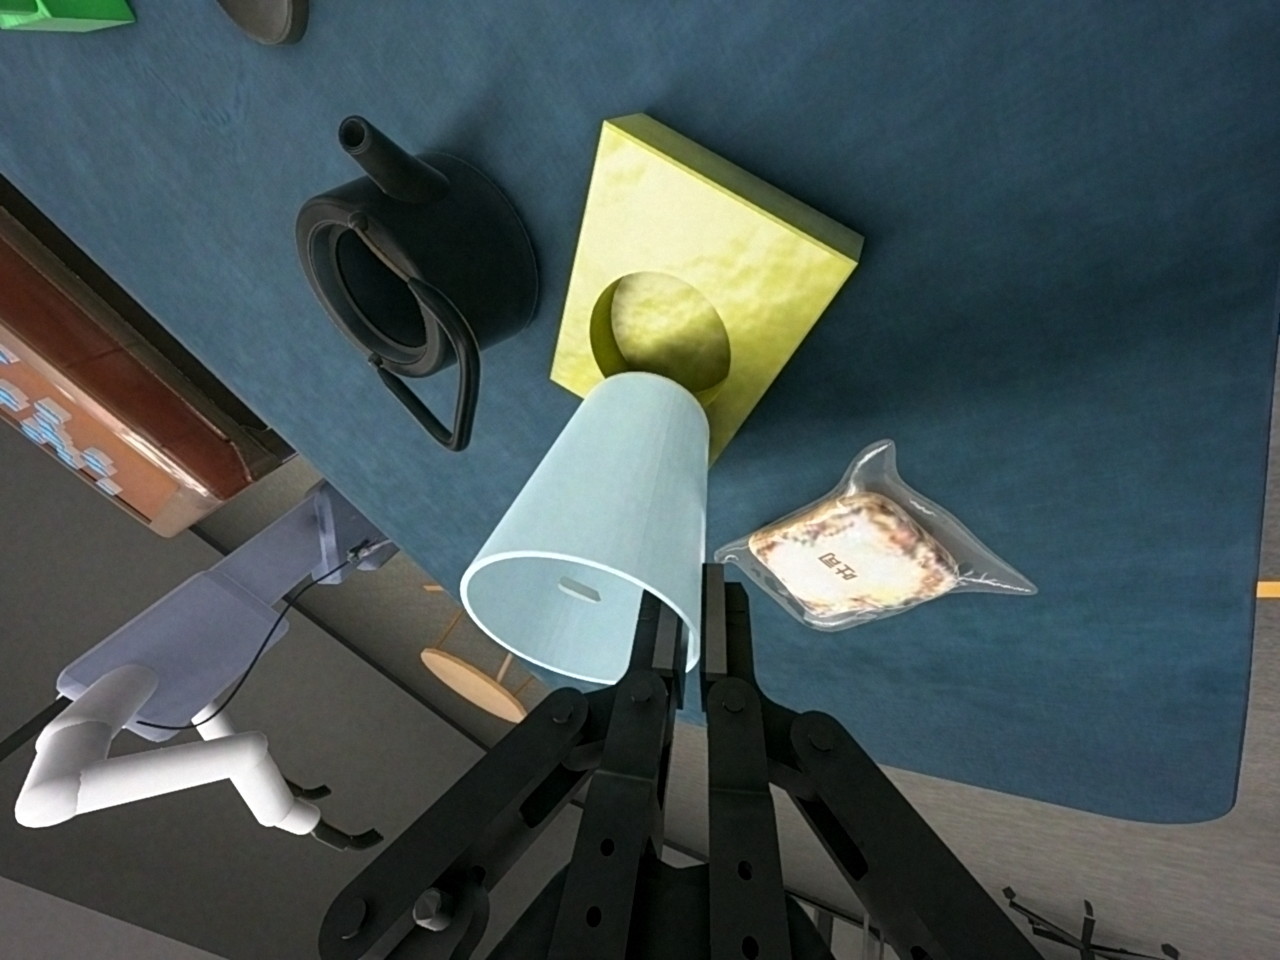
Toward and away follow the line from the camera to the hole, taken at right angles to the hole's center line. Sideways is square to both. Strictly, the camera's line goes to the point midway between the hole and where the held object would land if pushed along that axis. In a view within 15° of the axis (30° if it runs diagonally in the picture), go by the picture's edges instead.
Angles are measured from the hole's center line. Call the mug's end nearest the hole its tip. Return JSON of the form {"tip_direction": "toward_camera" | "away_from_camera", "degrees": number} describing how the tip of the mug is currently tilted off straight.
{"tip_direction": "away_from_camera", "degrees": 7}

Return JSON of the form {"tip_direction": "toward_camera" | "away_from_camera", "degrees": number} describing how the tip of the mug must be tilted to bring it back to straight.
{"tip_direction": "toward_camera", "degrees": 7}

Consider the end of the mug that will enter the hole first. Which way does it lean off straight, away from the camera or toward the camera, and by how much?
Away from the camera, 7°

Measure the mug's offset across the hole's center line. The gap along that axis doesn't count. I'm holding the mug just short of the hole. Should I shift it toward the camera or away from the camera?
I should shift it toward the camera.

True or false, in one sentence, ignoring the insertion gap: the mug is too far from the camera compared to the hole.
True, it is too far from the camera.

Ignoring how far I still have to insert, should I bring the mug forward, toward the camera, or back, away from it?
I should bring it forward.

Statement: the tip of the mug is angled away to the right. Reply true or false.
false

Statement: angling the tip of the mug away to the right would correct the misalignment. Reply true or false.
true
